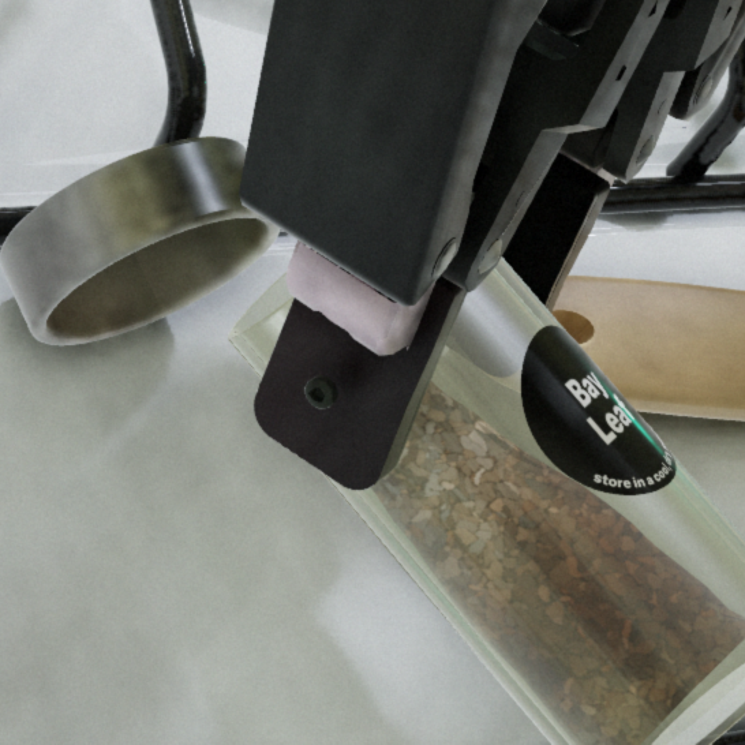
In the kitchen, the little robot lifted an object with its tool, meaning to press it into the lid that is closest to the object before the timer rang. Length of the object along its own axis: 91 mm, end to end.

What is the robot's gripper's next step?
Swing the object's back end 14° left and 8° towards the camera, pivoting on its leading end. Move the object 0.0242 m left and 0.0111 m away from the camera. Then slide it straight in.
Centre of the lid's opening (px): (159, 280)
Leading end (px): (320, 258)
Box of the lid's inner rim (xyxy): [46, 219, 267, 339]
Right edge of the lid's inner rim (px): (268, 227)
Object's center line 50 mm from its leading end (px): (534, 506)
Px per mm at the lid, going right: 6.3
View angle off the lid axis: 74°
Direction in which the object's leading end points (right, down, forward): [-0.65, -0.76, 0.07]
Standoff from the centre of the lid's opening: 0.0113 m
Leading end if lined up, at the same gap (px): (189, 343)
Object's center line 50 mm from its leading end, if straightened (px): (466, 549)
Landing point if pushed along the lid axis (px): (289, 195)
